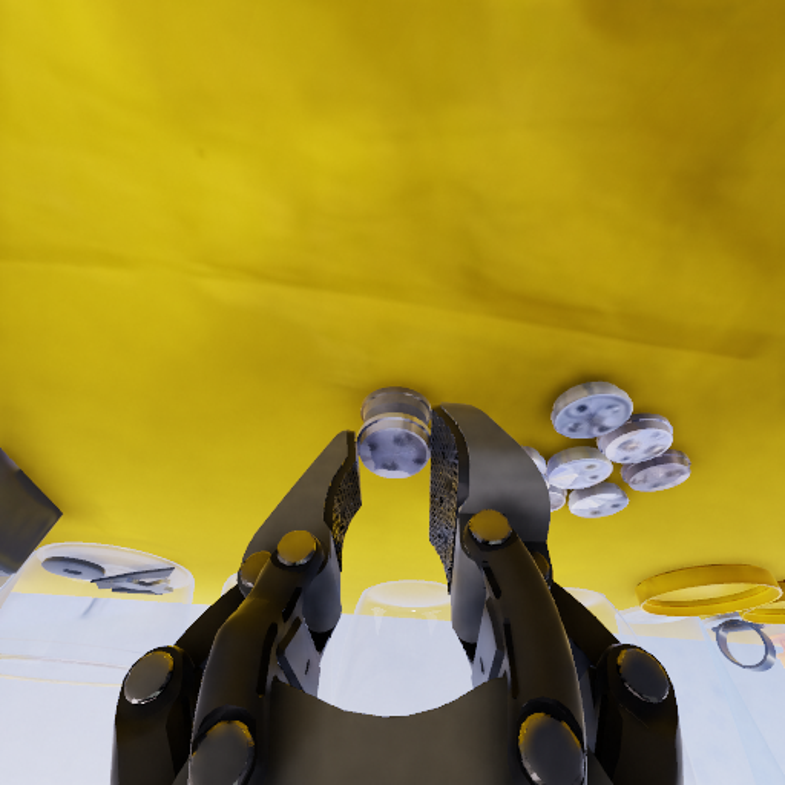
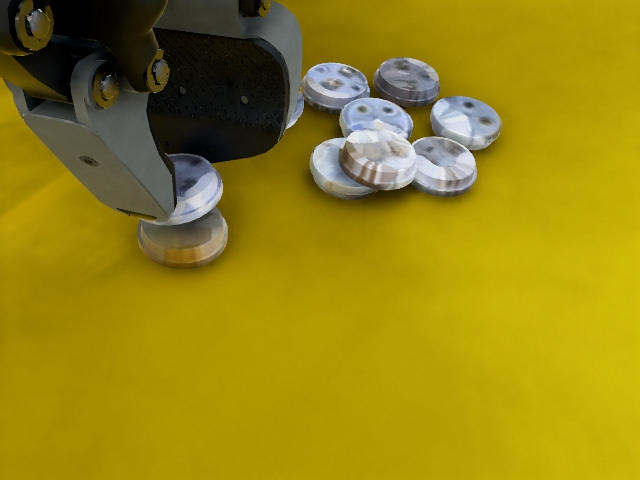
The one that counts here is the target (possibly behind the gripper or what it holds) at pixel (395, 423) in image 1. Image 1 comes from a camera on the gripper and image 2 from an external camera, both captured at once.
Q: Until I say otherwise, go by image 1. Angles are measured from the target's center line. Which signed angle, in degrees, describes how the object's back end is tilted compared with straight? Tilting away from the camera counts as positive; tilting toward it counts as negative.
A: -12°

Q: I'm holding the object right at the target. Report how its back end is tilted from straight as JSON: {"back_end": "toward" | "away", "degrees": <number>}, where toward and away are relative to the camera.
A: {"back_end": "toward", "degrees": 12}

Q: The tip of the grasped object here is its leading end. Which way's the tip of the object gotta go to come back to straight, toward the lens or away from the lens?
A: Toward

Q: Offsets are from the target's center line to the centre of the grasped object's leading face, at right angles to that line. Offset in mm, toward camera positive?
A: 2 mm
